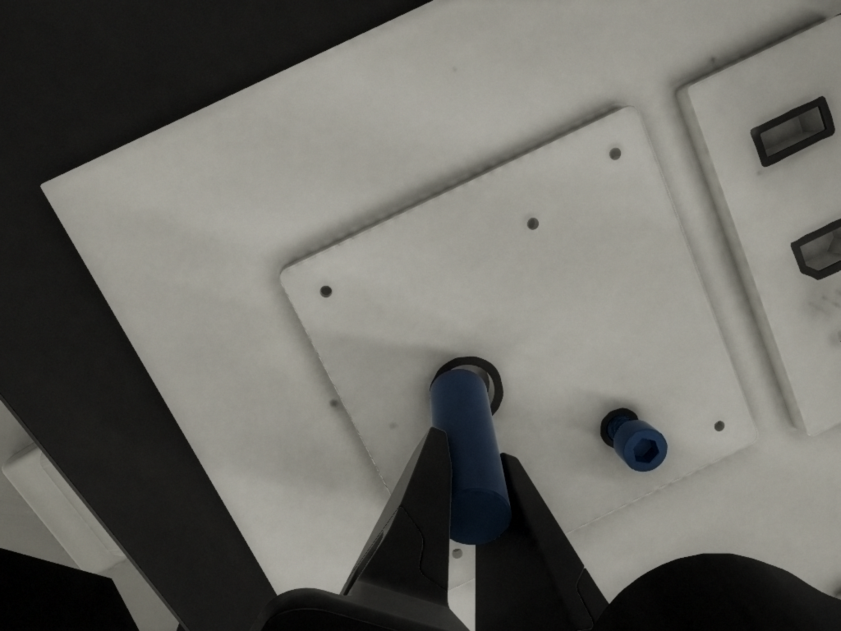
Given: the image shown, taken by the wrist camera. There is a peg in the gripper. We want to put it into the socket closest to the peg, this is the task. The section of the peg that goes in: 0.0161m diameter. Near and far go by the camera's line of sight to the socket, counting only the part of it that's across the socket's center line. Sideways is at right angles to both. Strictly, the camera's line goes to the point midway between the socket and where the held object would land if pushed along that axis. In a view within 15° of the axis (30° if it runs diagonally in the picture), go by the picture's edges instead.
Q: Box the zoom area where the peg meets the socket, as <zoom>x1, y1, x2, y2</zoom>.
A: <zoom>350, 310, 620, 580</zoom>
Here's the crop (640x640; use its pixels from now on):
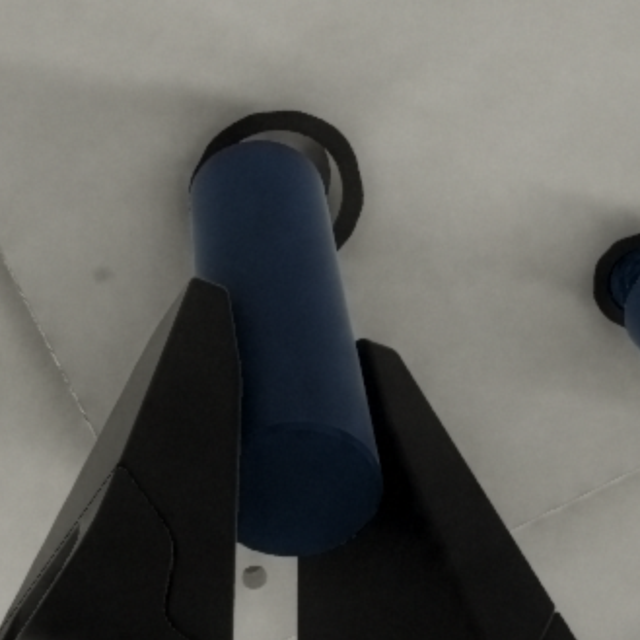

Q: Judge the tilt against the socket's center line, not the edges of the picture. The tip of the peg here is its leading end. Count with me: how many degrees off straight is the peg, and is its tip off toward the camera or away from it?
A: 11.3 degrees, toward the camera.

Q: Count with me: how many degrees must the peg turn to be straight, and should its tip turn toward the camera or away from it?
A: 11.3 degrees, away from the camera.

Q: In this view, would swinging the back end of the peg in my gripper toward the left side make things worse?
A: Yes

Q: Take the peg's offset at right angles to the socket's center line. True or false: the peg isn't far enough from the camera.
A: True

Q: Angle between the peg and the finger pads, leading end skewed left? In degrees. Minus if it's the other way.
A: -1.5
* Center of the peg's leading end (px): (256, 196)
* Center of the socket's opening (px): (276, 197)
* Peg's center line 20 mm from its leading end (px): (270, 296)
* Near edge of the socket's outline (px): (243, 139)
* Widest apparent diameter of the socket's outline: 138 px
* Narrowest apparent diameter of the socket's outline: 130 px
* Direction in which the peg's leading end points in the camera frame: [-0.02, -0.44, 0.90]
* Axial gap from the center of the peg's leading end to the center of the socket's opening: 9 mm
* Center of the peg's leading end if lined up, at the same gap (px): (288, 218)
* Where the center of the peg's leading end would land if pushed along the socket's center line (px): (245, 176)
